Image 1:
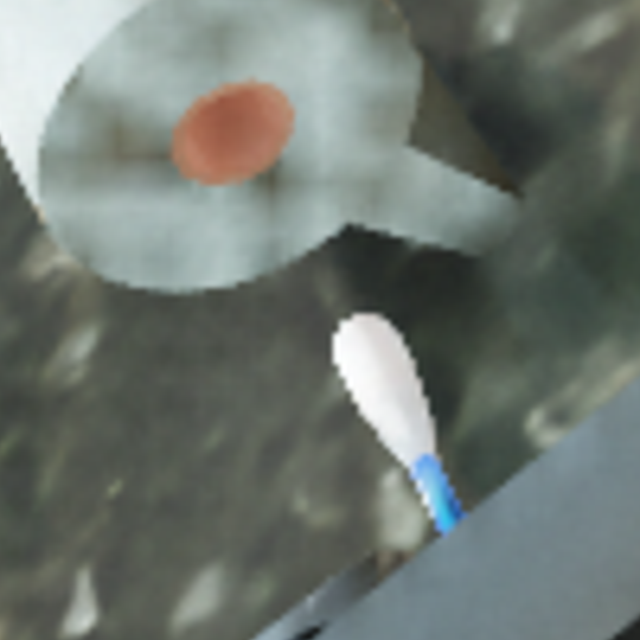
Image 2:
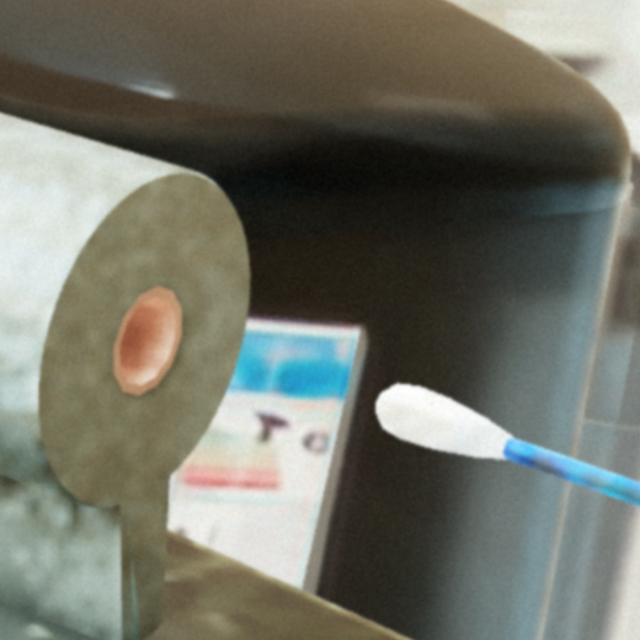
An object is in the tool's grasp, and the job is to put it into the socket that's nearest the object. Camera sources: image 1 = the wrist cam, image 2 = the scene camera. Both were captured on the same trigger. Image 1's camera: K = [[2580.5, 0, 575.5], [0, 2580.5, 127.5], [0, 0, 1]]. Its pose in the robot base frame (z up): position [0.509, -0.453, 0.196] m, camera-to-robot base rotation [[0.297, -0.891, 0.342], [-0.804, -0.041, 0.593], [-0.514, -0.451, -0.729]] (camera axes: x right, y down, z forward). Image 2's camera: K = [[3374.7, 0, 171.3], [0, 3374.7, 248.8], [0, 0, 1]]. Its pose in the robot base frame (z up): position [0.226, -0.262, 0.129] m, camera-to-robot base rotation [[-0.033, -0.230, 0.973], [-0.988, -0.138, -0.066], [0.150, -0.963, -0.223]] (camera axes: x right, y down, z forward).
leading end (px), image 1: (355, 324)
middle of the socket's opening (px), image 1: (233, 133)
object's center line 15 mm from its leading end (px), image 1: (417, 450)
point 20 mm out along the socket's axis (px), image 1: (314, 267)
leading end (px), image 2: (381, 402)
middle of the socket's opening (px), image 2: (148, 341)
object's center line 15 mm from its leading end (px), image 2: (497, 443)
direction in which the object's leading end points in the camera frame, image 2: [-0.75, -0.25, 0.61]
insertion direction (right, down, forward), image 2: [-0.79, -0.25, 0.55]
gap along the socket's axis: 29.7 mm
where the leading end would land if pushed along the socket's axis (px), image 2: (155, 327)
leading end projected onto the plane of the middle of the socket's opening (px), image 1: (231, 119)

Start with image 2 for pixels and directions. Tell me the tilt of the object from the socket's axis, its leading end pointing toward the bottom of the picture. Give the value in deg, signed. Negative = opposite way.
-1

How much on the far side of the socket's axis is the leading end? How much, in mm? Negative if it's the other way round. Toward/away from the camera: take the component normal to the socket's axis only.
0.5

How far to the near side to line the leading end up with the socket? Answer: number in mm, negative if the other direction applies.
0.5

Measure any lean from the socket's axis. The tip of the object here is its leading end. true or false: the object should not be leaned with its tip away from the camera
true

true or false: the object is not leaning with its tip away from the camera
false
